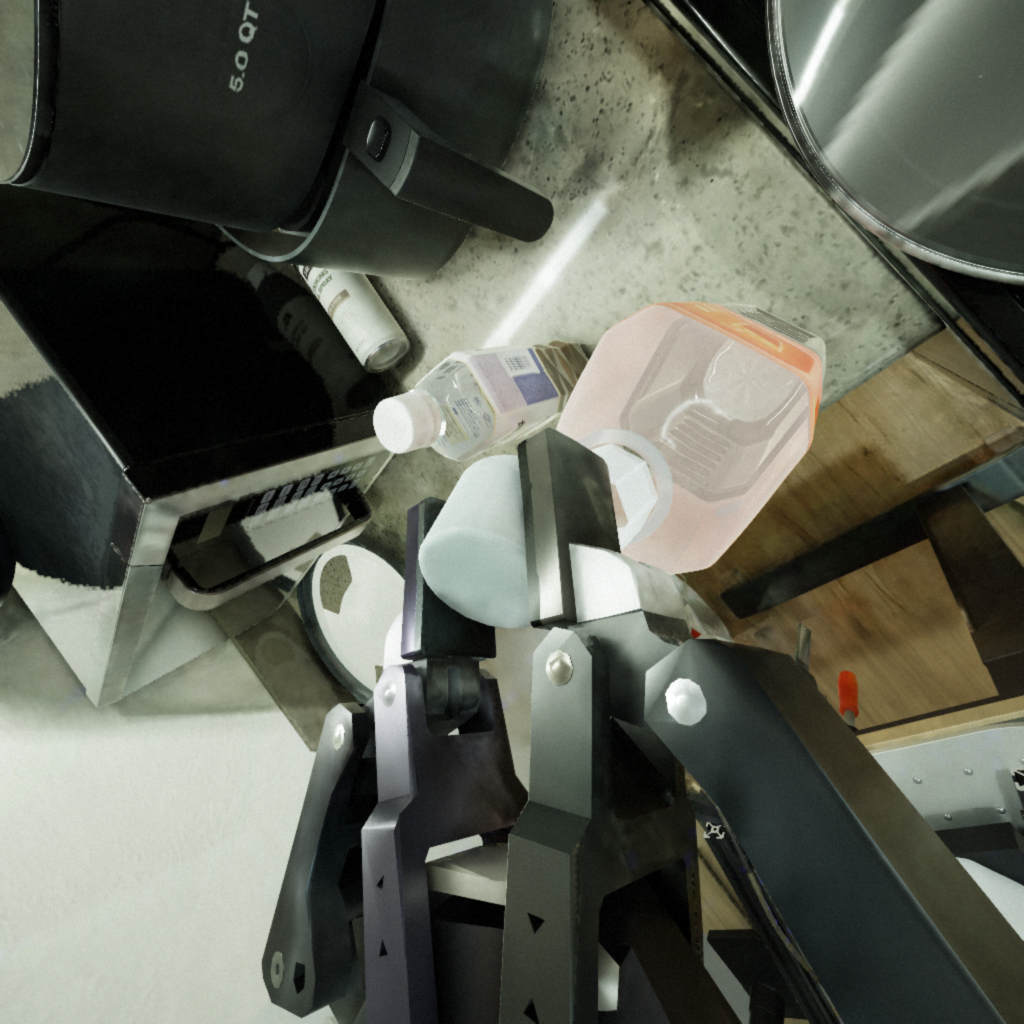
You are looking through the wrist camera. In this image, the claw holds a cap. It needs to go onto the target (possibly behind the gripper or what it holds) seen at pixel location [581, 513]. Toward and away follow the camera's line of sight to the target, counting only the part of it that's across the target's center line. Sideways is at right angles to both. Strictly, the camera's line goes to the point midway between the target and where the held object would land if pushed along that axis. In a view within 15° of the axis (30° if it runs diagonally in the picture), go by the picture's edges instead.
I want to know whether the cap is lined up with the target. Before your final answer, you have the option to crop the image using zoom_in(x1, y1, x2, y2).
zoom_in(420, 300, 710, 590)
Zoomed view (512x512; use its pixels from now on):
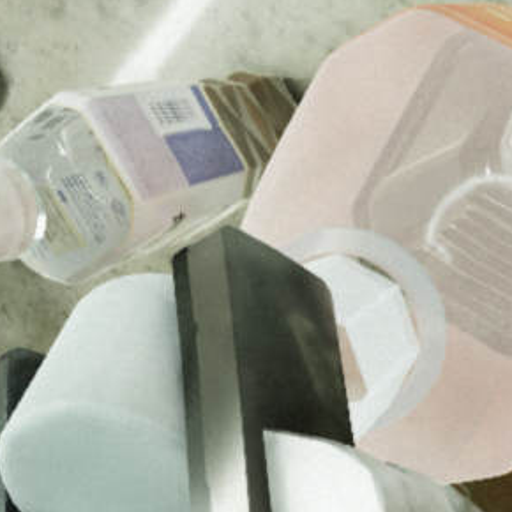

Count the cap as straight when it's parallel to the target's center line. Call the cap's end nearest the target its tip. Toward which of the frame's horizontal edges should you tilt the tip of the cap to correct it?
Toward the bottom edge

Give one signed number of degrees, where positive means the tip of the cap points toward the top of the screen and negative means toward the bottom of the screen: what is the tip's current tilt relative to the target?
23

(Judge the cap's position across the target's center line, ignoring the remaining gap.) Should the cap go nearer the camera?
Yes
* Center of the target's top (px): x=284, y=376
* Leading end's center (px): x=175, y=371
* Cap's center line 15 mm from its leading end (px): x=139, y=451
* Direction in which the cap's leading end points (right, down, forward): [0.30, -0.65, 0.70]
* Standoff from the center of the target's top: 11.6 mm
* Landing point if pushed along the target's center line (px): x=216, y=344
